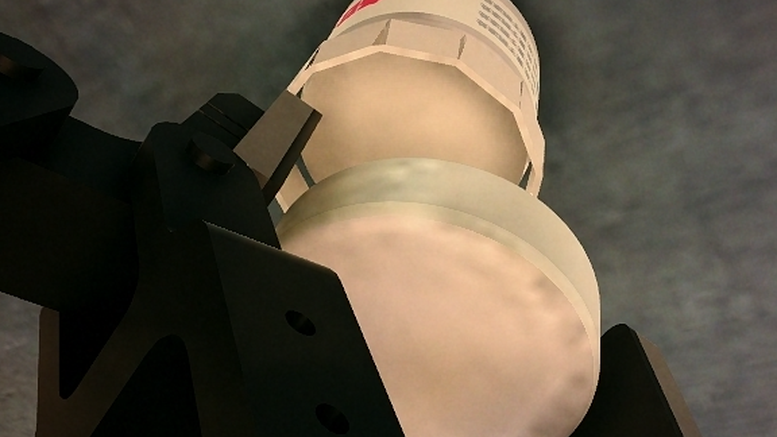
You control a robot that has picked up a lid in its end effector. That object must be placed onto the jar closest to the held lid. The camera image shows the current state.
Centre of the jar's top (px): [400, 178]
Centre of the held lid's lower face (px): [428, 303]
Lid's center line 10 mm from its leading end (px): [417, 346]
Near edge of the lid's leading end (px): [470, 164]
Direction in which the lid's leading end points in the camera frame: [0.17, -0.56, 0.81]
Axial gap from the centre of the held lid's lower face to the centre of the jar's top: 0.0275 m
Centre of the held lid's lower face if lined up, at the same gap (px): [370, 273]
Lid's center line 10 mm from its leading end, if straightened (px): [418, 347]
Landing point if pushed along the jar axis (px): [449, 204]
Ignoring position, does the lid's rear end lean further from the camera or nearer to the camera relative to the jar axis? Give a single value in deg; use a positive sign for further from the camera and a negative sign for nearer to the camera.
-1
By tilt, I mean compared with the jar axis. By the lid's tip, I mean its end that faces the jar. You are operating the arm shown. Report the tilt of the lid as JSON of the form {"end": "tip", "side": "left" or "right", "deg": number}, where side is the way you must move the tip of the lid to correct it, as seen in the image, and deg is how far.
{"end": "tip", "side": "left", "deg": 2}
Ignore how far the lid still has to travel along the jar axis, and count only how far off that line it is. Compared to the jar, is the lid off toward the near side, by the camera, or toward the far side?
Toward the far side, 2.9 mm.
